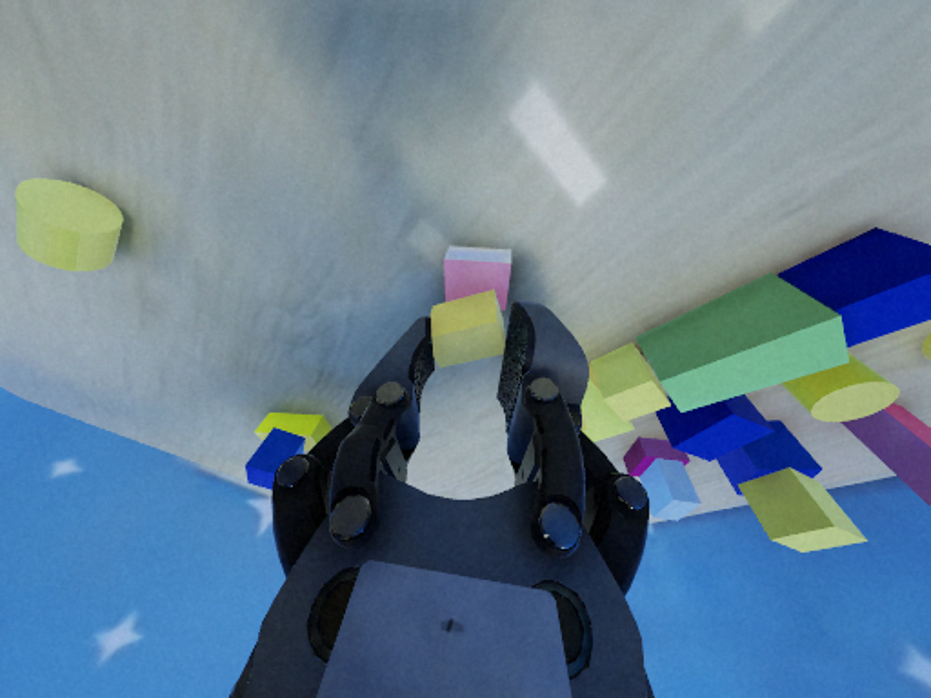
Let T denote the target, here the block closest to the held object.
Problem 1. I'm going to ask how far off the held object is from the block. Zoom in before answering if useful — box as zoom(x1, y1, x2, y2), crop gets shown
zoom(360, 210, 550, 400)
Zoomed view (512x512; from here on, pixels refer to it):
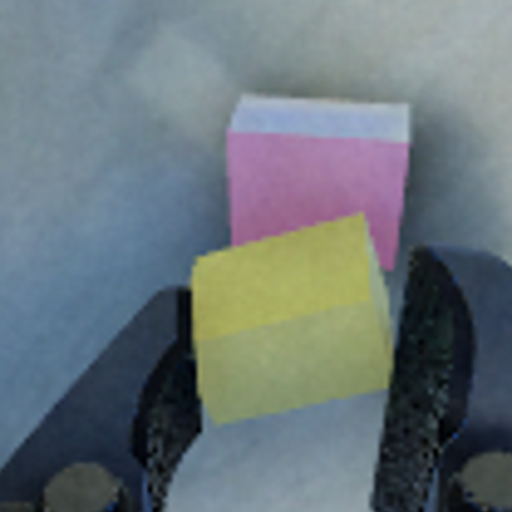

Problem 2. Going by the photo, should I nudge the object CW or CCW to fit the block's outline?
Nudge it 19° CW.

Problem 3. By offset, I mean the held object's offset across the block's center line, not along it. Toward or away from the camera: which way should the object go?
Toward the camera

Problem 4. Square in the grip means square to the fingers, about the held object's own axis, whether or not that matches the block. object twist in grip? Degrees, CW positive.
-19°

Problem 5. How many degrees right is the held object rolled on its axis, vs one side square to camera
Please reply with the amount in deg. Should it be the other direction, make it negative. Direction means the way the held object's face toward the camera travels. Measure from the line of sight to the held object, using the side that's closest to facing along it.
-21

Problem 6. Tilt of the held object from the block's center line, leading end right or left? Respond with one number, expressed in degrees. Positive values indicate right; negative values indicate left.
-4
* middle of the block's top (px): [314, 203]
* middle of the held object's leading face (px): [292, 275]
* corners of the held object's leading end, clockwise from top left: [196, 257], [363, 212], [387, 293], [230, 331]
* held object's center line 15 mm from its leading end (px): [289, 325]
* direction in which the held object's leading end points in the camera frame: [0.04, -0.63, 0.77]
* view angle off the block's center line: 28°
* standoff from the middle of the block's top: 4 mm
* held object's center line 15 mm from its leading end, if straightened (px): [282, 325]
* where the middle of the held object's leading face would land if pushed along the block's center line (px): [295, 264]
